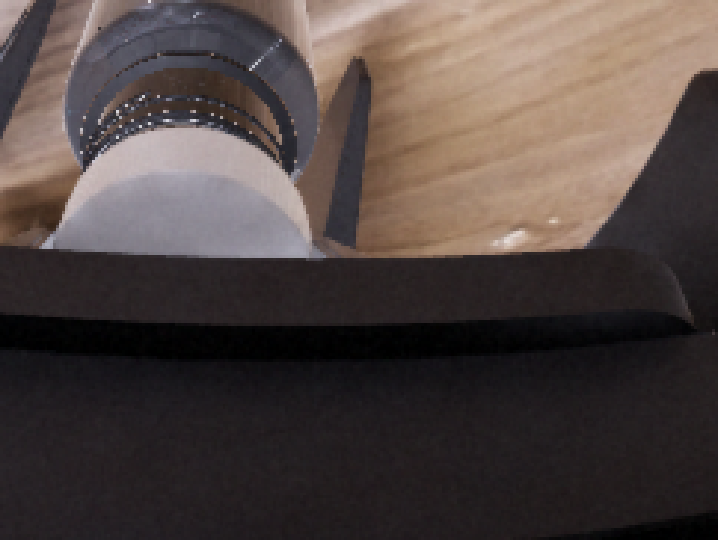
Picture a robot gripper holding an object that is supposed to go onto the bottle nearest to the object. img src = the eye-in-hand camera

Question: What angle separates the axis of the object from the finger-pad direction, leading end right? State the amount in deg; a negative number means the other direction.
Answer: 3
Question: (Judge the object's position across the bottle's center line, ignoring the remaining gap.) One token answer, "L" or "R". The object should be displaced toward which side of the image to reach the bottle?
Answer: L
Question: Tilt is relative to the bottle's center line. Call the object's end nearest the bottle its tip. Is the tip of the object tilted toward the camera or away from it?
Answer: away
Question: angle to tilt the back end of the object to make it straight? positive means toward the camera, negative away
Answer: -11°
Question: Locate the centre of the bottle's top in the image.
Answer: [183, 205]
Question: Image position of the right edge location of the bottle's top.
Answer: [289, 213]
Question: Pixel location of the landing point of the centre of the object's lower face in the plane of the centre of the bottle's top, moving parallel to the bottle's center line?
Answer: [187, 215]
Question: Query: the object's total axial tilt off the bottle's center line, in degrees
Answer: 11
